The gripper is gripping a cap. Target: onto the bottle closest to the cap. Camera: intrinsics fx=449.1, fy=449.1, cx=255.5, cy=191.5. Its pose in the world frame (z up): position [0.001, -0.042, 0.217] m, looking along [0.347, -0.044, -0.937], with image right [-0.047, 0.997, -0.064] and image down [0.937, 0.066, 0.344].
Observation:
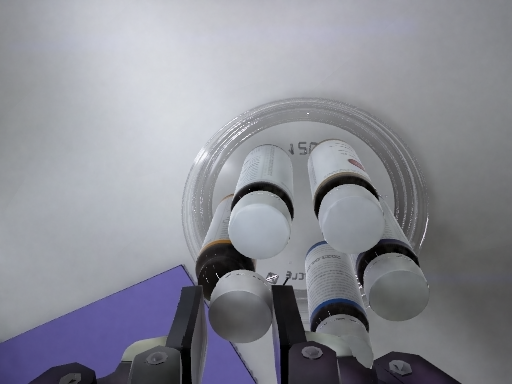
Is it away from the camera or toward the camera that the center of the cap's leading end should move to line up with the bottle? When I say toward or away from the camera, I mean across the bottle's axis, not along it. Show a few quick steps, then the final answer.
Leading end at [243, 294], bottle at [221, 284]
Gap along the axis ≈ 8.7 mm
Pushed straight on, it lands at [245, 281]
Its miss has a component of 7.7 px toward the camera
Scale that way ≈ 2.3 px/mm
Offset = 7.7 / 2.3 = 3.3 mm
Answer: Away
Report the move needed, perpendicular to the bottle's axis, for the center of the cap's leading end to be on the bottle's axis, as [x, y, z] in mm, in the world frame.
[2.1, -8.9, 0.0]
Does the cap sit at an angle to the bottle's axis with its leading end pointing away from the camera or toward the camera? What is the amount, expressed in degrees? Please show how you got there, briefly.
Leading end at [243, 294]
10 mm back along its center line: [240, 311]
If it were straight, that would be at [240, 311]
The difference has a component of 0.3 px away from the camera
At about 2.51 px/mm, that's 0.3 / 2.51 = 0.1 mm
Its tail end leans asin(0.1 / 10) = 1° that way, so its leading end points toward the camera
Answer: Toward, 1°
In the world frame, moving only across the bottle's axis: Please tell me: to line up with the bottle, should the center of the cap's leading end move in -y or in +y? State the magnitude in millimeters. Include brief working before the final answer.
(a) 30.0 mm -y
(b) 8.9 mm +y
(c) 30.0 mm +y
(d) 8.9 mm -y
Move right ≈ -8.5 mm, along [0.15, 0.99, 0.00]
Move away from the camera ≈ 3.4 mm, along [0.99, -0.15, 0.00]
y: -8.5 × 0.99 + 3.4 × -0.15 = -8.9 mm
Answer: d
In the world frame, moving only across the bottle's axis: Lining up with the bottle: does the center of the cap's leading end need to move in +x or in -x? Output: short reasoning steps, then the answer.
Move right ≈ -8.5 mm, along [0.15, 0.99, 0.00]
Move away from the camera ≈ 3.4 mm, along [0.99, -0.15, 0.00]
x: -8.5 × 0.15 + 3.4 × 0.99 = 2.1 mm
Answer: +x
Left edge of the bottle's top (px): [197, 279]
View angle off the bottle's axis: 33°
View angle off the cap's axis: 34°
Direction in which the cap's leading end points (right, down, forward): [0.05, -0.36, 0.93]
